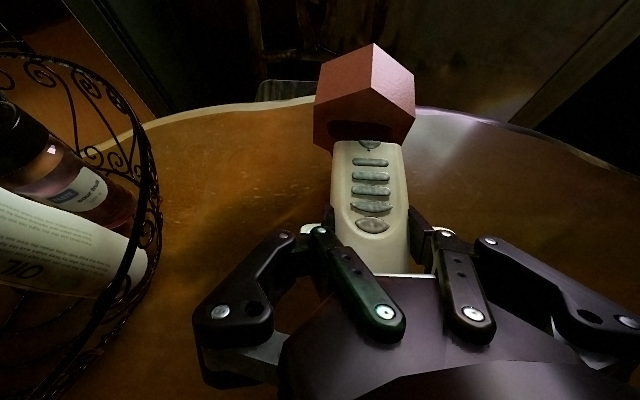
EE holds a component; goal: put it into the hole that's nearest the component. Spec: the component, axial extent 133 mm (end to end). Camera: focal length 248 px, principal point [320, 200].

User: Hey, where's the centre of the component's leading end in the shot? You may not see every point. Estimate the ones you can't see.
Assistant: [365, 148]
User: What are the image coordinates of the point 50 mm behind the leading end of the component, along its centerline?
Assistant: [367, 211]
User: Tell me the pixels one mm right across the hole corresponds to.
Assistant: 1.3
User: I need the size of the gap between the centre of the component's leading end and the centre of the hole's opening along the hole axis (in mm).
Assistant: 19 mm
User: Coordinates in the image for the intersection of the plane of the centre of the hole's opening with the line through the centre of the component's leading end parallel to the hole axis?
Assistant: [367, 128]
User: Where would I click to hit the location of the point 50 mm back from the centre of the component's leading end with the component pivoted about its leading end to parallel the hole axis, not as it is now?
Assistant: [361, 209]
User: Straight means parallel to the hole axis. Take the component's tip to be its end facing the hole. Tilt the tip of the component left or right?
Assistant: Right
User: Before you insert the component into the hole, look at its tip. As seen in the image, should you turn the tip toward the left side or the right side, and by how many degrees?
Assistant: The right side, 5 degrees
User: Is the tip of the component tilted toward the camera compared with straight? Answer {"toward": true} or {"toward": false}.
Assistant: {"toward": true}
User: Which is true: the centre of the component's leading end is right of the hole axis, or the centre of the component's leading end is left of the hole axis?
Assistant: right
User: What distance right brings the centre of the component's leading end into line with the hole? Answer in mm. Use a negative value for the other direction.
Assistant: -6
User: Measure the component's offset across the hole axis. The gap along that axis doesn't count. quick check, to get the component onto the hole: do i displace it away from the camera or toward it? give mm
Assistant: away from the camera, 5 mm
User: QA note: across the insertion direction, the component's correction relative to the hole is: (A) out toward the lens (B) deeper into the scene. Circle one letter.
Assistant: B
